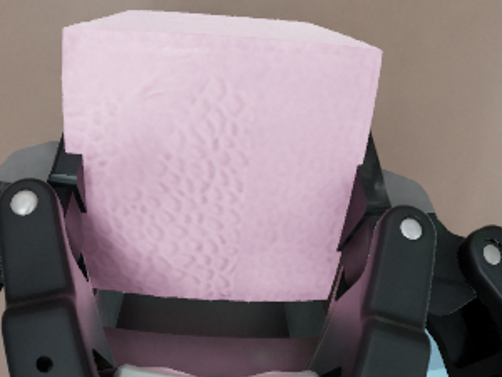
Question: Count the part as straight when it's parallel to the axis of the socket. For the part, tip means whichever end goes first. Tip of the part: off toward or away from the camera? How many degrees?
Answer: Toward, 3°
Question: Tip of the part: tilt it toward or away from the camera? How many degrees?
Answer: Away, 3°
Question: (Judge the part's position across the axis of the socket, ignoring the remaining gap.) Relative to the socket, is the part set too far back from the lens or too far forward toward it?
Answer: Too far back from the lens, 1 mm.
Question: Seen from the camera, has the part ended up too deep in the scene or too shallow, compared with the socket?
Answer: Too deep
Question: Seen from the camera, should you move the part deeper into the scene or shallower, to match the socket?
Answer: Shallower
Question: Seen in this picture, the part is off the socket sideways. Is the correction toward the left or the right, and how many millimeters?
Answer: Toward the right, 3 mm
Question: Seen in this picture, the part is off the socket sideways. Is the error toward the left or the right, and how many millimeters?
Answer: Toward the left, 3 mm
